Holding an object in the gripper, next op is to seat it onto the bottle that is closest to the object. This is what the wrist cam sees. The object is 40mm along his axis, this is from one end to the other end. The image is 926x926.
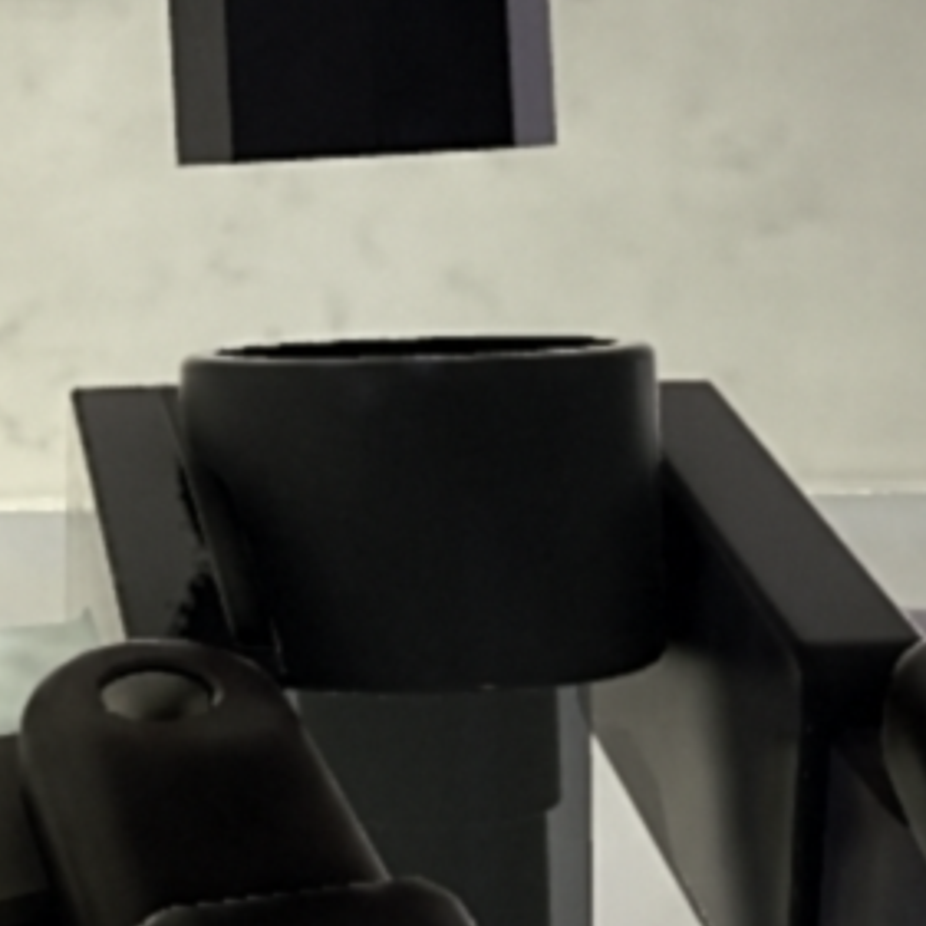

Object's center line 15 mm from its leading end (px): (424, 619)
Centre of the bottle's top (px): (363, 156)

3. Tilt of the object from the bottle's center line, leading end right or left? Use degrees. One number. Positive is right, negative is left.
+1

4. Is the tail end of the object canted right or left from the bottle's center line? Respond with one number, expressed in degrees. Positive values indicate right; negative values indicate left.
-1

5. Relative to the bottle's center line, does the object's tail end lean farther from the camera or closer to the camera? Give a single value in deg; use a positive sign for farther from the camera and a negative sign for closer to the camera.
-1
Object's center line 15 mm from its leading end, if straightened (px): (429, 618)
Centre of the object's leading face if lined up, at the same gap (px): (374, 348)
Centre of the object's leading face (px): (414, 346)
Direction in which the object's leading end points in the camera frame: [-0.04, -1.00, 0.01]
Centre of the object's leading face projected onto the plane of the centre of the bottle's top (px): (403, 154)
